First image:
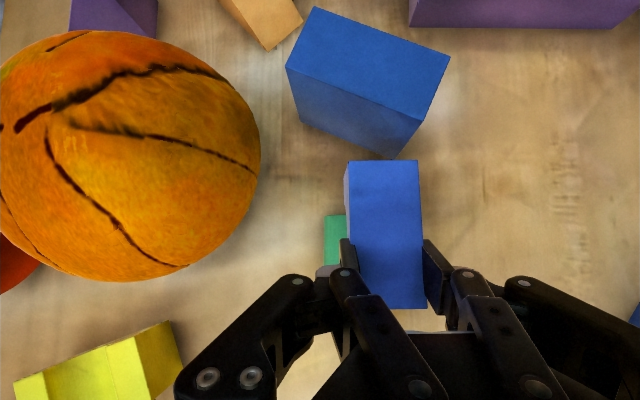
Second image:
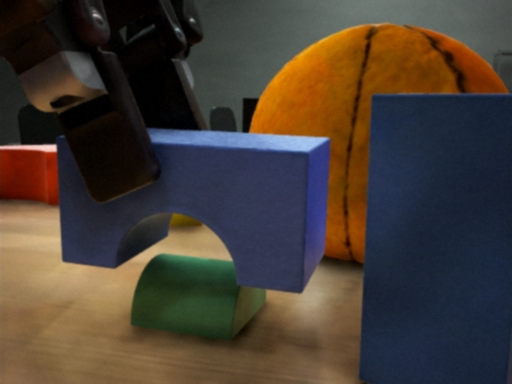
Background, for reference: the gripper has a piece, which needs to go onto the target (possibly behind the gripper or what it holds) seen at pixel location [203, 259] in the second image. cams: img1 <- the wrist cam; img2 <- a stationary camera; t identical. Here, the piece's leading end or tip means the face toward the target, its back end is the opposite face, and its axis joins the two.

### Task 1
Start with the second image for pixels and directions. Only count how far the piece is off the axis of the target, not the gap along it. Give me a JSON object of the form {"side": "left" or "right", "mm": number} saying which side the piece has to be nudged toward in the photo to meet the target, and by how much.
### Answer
{"side": "right", "mm": 1.5}
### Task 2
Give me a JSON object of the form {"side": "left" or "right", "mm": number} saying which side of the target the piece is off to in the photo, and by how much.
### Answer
{"side": "left", "mm": 1.5}
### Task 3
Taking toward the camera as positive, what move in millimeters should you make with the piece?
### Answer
-14.8 mm
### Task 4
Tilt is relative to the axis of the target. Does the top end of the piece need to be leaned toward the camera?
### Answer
No
